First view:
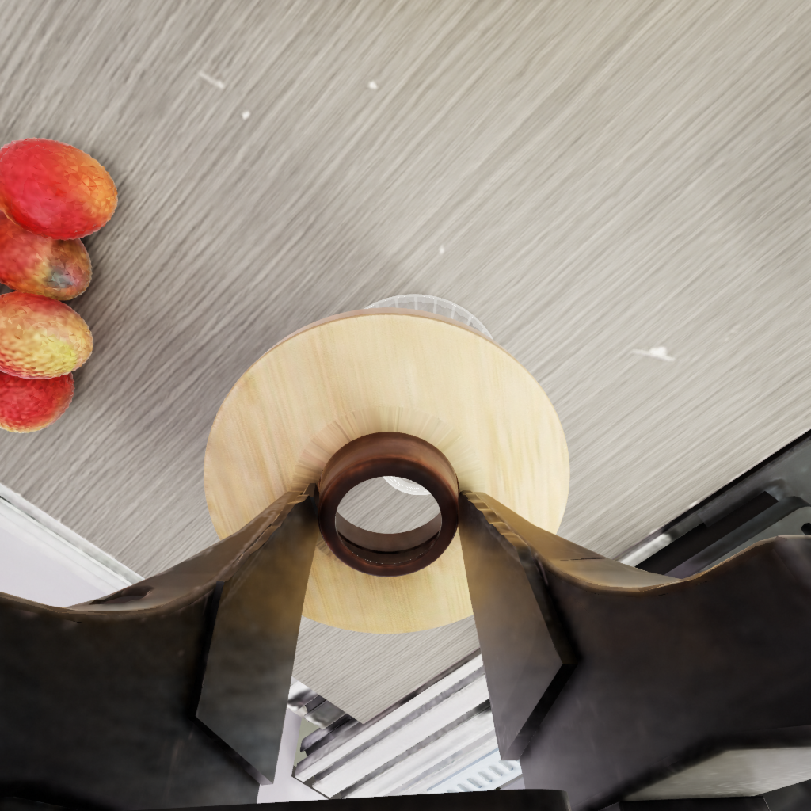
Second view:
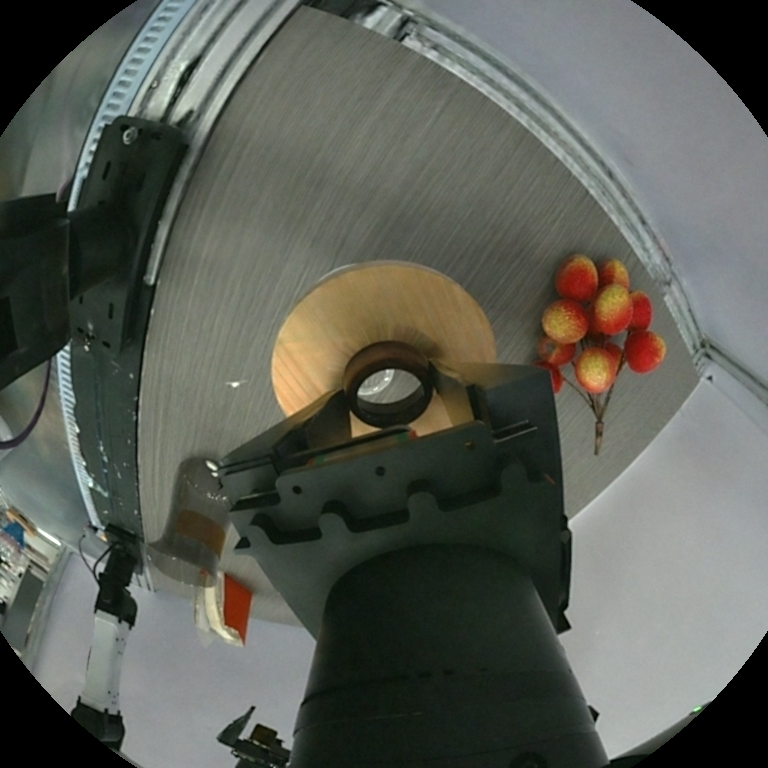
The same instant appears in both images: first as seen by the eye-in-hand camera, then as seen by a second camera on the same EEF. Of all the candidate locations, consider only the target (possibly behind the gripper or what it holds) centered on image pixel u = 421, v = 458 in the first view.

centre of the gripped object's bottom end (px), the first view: [389, 478]
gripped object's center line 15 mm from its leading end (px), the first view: [388, 501]
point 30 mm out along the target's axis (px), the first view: [426, 504]
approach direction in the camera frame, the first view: [-0.02, -0.38, 0.93]
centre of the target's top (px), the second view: [365, 371]
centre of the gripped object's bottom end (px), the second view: [385, 368]
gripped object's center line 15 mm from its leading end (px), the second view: [388, 384]
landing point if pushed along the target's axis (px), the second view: [383, 361]
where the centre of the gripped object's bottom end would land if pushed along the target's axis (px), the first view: [389, 465]
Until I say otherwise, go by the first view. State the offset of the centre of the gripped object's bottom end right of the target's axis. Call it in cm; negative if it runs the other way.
-1.20
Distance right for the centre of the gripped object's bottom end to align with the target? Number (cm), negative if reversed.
1.20
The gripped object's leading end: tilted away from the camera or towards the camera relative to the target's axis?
away
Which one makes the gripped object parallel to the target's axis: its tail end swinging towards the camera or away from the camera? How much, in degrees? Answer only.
2 degrees away
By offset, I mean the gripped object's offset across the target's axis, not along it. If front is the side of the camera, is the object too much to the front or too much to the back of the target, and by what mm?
Too much to the back, 2.6 mm.
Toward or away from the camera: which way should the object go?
Toward the camera
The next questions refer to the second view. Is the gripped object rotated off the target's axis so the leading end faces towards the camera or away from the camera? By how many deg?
2 degrees towards
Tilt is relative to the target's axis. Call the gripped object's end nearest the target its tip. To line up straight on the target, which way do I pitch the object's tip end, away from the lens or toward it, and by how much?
Away from the lens, 2°
